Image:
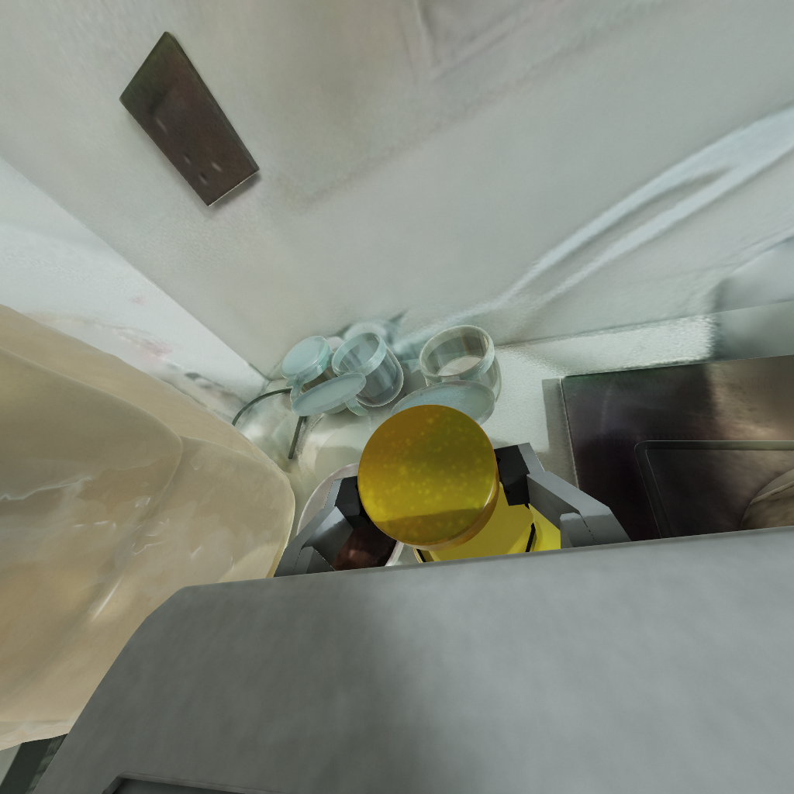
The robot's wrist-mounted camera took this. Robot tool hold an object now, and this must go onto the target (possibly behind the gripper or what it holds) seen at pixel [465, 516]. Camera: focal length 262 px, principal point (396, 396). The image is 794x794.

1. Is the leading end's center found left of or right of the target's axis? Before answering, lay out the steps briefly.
Leading end at (431, 477), target at (465, 516)
Gap along the axis ≈ 7.5 mm
Pushed straight on, it lands at (436, 483)
Its miss has a component of 24.6 px left
Scale that way ≈ 2.05 px/mm
Offset = 24.6 / 2.05 = 12.0 mm
=> left

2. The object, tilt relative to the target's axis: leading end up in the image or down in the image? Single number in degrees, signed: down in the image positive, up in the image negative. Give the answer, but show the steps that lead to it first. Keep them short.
Leading end at (431, 477)
20 mm back along its center line: (420, 463)
If it were straight, that would be at (417, 460)
The difference has a component of 3.3 px down in the image
At about 2.14 px/mm, that's 3.3 / 2.14 = 1.5 mm
Its top leans asin(1.5 / 20) = 4° that way, so its leading end points up in the image
=> -4

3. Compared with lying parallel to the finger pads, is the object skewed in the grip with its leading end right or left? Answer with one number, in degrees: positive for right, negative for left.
0

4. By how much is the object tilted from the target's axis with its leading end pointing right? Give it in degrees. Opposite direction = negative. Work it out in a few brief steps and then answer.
Leading end at (431, 477)
20 mm back along its center line: (420, 463)
If it were straight, that would be at (417, 460)
The difference has a component of 3.4 px right
At about 2.21 px/mm, that's 3.4 / 2.21 = 1.5 mm
Its top leans asin(1.5 / 20) = 4° that way, so its leading end points left
=> -4

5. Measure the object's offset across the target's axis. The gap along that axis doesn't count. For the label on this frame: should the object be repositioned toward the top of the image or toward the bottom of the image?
Bottom

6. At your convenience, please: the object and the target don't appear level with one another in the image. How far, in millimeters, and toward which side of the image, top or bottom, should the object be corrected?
Toward the bottom, 17.2 mm

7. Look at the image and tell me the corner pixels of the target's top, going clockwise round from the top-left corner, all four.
(461, 454), (539, 515), (470, 599), (404, 516)

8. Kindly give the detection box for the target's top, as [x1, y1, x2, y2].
[404, 454, 539, 599]

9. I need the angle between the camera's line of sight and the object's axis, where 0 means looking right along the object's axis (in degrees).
21 degrees

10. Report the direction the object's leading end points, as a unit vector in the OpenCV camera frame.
[0.34, 0.54, 0.77]

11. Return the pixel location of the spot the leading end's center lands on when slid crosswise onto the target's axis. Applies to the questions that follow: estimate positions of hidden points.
(461, 511)
